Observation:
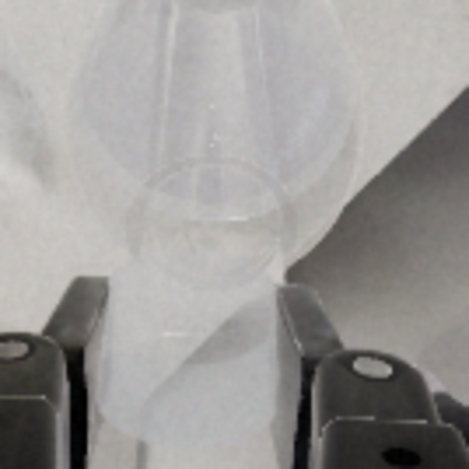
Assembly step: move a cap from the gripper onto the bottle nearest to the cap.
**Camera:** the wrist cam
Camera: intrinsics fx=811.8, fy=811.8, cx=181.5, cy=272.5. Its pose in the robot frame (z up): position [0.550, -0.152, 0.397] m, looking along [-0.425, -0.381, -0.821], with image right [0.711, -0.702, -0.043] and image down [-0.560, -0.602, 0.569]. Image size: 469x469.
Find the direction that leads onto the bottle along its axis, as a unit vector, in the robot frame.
[0.00, 0.00, -1.00]
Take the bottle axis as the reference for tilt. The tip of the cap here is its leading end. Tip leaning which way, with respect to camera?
Toward the camera.
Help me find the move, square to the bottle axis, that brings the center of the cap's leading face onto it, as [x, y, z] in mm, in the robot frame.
[1.9, -2.6, 0.0]
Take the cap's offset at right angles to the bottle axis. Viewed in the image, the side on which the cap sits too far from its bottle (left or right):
Left
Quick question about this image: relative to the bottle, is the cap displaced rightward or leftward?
It's displaced leftward.
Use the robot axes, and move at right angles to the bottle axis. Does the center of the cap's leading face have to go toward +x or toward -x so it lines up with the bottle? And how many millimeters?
1.9 mm +x
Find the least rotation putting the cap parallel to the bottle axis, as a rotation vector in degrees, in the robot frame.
[-8, 8, 0]
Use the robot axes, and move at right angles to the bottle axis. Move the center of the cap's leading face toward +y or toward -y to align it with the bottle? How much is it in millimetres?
2.6 mm -y
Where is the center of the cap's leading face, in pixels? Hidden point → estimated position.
[190, 309]
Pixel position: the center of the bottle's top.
[211, 237]
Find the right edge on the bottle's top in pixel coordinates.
[299, 240]
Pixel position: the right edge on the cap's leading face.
[280, 313]
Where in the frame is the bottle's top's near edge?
[215, 157]
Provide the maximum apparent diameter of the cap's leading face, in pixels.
179
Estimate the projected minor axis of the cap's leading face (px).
119
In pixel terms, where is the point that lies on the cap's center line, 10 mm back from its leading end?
[188, 357]
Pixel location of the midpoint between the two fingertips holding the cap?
[189, 330]
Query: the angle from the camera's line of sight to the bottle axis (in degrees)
32.2
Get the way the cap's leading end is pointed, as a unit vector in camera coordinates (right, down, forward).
[0.04, -0.71, 0.70]
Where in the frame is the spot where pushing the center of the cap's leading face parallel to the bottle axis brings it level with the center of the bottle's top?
[194, 234]
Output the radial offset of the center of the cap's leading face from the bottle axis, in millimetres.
3.2
